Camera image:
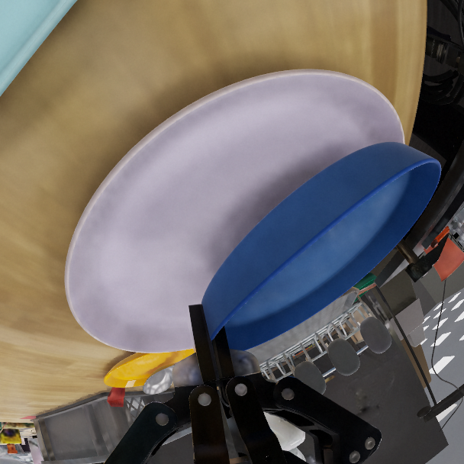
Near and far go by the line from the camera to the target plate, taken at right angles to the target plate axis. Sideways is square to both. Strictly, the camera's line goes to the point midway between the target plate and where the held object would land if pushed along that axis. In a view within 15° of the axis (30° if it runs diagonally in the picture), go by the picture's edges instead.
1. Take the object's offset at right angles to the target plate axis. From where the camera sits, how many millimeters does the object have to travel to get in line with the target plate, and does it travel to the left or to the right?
32 mm, to the left
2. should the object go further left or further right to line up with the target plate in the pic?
further left
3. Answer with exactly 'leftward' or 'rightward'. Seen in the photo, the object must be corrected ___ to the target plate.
leftward
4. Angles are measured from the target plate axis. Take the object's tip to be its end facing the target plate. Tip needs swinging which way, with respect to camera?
Away from the camera.
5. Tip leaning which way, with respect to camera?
Toward the camera.
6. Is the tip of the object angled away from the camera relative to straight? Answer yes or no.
no
